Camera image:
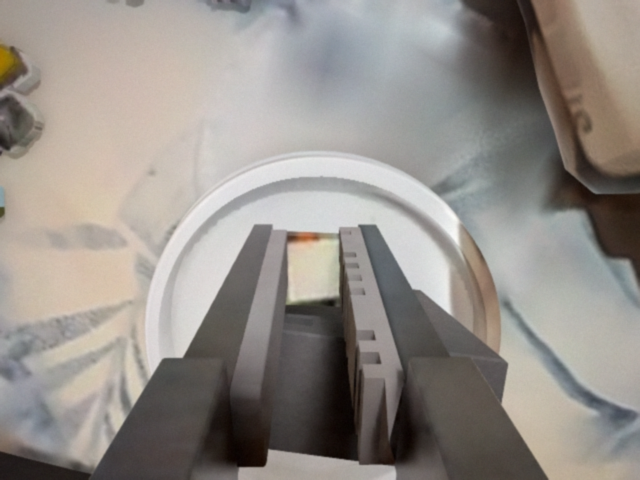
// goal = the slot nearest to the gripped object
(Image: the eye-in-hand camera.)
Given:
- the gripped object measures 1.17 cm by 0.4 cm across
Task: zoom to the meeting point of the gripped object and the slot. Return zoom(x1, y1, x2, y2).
zoom(170, 180, 380, 390)
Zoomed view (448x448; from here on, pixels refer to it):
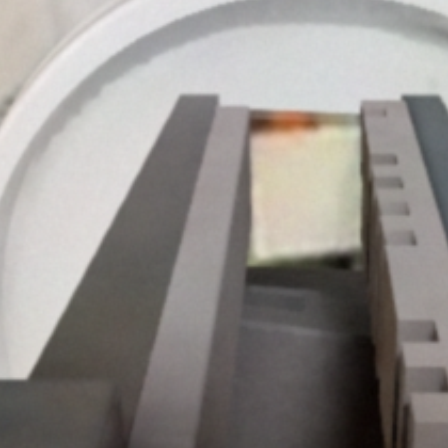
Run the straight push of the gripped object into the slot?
Not yet. Swing the gripped object's back end 5° right and 9° away from the camera, pivoting on its leading end. Twist it 3° clockwise, as seen from its back end. Shift the gripped object 0.60 cm left and 0.26 cm toward the camera. Then guide it straight in.
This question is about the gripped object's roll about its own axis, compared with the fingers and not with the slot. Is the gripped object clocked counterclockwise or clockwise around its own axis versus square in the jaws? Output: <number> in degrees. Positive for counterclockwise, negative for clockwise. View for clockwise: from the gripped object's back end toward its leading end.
0
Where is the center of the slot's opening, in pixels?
(237, 296)
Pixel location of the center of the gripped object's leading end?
(306, 260)
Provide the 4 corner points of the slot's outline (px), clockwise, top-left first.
(176, 280), (305, 298), (303, 312), (166, 293)
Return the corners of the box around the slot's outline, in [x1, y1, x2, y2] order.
[166, 280, 305, 312]
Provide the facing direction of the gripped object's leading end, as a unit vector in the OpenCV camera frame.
[-0.05, 0.97, 0.23]
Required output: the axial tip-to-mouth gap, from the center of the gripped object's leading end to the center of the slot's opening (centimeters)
0.36
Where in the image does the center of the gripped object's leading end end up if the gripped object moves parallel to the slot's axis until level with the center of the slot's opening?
(301, 296)
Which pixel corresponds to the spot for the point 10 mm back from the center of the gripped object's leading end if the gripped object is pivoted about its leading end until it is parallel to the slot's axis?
(319, 157)
